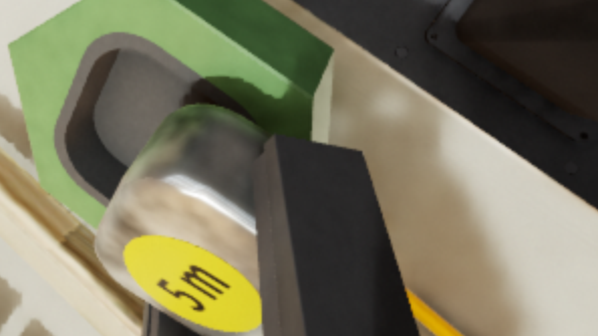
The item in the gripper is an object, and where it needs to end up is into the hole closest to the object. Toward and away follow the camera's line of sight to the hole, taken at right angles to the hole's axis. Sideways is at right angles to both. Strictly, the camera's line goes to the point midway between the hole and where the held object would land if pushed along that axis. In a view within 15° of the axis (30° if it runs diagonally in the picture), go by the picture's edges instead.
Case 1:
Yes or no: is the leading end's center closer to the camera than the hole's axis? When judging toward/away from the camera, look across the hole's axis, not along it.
yes

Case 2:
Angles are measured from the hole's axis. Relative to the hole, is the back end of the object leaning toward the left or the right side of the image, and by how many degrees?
Toward the right side, 6 degrees

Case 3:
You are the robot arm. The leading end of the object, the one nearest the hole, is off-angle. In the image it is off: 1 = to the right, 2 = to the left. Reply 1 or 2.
2

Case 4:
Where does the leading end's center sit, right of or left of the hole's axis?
right

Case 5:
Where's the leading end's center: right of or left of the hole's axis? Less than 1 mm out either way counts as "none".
right

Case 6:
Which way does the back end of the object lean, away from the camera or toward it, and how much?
Away from the camera, 9 degrees.

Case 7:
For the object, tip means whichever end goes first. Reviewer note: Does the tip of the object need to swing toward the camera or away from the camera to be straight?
The tip needs to swing 9° away from the camera.

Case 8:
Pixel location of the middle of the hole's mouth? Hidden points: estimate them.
x=149, y=151

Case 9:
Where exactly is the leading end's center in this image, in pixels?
x=236, y=190

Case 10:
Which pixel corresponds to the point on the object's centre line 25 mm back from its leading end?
x=200, y=272

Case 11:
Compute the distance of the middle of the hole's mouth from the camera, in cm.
15.9 cm

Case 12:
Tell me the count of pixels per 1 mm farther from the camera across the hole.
2.1

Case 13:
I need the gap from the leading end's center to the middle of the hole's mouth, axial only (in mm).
9.0 mm

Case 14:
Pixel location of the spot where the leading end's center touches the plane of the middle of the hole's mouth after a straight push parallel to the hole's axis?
x=246, y=171

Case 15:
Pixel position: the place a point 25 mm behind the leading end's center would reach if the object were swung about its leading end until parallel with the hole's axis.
x=198, y=260
